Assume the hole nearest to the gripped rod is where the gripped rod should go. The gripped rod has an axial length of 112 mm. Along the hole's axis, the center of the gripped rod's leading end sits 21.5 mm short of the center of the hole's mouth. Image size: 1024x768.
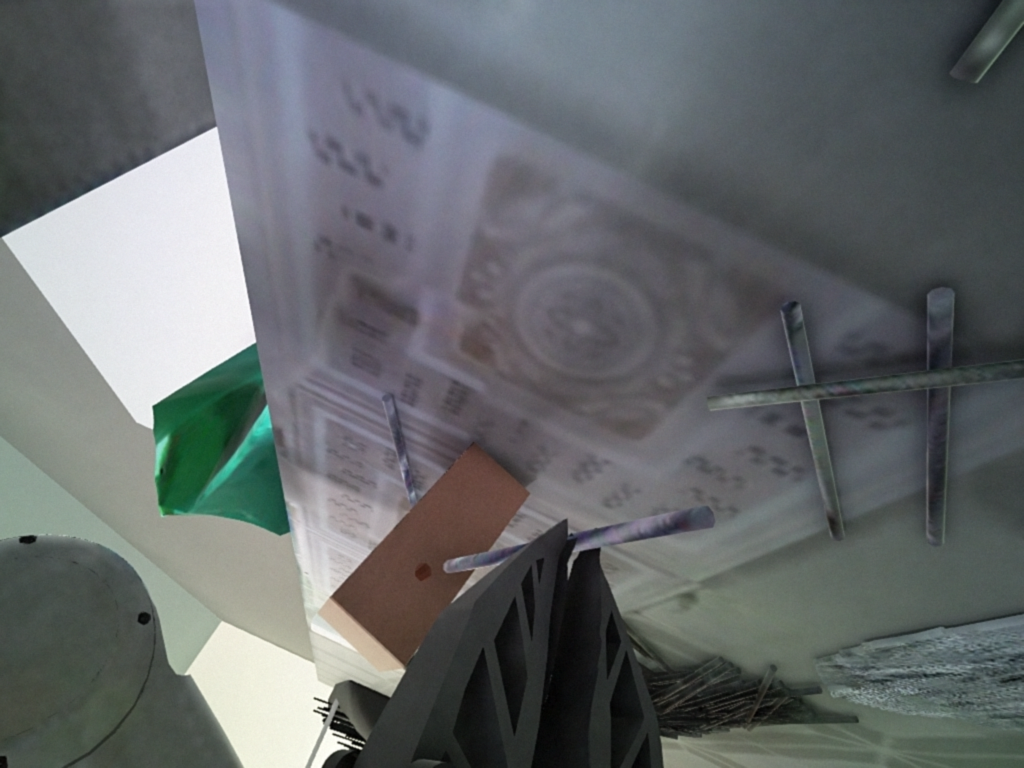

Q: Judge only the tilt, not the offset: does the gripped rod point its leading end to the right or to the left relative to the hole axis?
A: Left
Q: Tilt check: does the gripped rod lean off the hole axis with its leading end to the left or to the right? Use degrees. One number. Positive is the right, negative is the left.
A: -10.6
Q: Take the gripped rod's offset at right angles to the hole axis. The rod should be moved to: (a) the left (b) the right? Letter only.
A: a
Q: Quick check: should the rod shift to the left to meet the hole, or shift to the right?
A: It should shift to the left.
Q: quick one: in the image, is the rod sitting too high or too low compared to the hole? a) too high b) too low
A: b
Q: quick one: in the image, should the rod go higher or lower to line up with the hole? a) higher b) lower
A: a
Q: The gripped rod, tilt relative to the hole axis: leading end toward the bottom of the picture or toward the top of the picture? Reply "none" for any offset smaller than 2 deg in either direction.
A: Up
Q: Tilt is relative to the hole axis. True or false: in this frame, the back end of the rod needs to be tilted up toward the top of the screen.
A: True
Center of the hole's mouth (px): (423, 571)
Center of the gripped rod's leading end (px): (448, 566)
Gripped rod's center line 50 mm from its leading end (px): (527, 551)
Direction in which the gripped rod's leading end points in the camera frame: [-0.57, 0.37, 0.73]
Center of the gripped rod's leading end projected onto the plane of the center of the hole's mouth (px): (432, 577)
